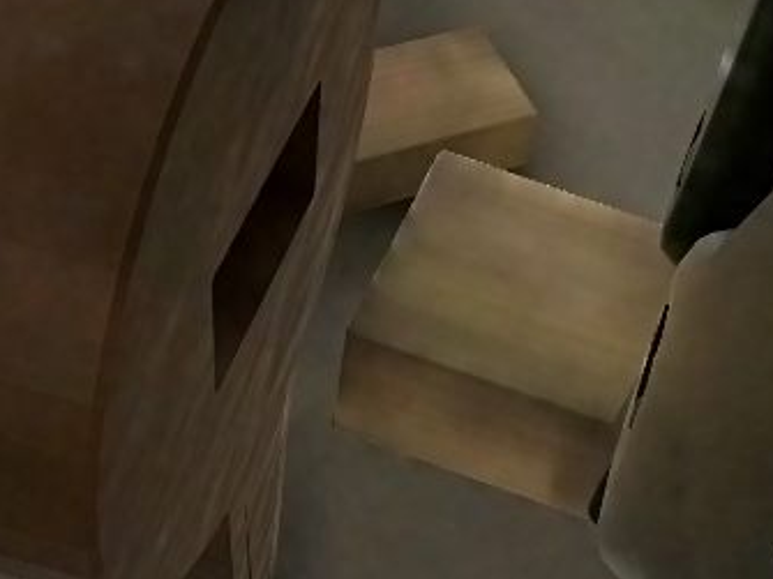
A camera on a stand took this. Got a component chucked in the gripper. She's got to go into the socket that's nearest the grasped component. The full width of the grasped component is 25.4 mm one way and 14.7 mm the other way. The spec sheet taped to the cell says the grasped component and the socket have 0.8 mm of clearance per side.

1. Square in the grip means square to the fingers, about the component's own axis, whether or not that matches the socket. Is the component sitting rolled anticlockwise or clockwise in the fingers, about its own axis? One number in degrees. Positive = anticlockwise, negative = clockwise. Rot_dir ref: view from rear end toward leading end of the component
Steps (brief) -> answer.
Across its leading end, its midline runs from (336, 382) to (430, 198)
Square in the fingers, that would run from (335, 390) to (431, 190)
So it's rolled about 5° clockwise
=> -5
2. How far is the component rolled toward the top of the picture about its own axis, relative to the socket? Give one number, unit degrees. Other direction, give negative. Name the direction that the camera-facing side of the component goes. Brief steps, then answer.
Across its leading end, its midline runs from (336, 382) to (430, 198)
Matched to the socket, that would run from (336, 385) to (430, 195)
So it's rolled about 2° toward the top of the picture
=> 2
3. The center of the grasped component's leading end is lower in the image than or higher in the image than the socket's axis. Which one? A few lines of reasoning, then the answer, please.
Leading end at (387, 282), socket at (270, 231)
Gap along the axis ≈ 11.4 mm
Pushed straight in, it lands at (271, 251)
Its miss has a component of 18.4 px toward the bottom of the picture
Scale that way ≈ 10.71 px/mm
Offset = 18.4 / 10.71 = 1.7 mm
=> Lower
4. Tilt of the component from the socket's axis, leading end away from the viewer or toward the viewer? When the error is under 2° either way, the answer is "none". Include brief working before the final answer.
If it were straight, the component would be seen about 83° from end-on
It's seen about 82° from end-on
Its rear end leans 83 - 82 = 1° toward the viewer, so its leading end points away from the viewer
=> none
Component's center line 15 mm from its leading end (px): (536, 335)
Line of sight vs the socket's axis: 77°
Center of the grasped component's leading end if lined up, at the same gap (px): (388, 264)
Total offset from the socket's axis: 3.2 mm
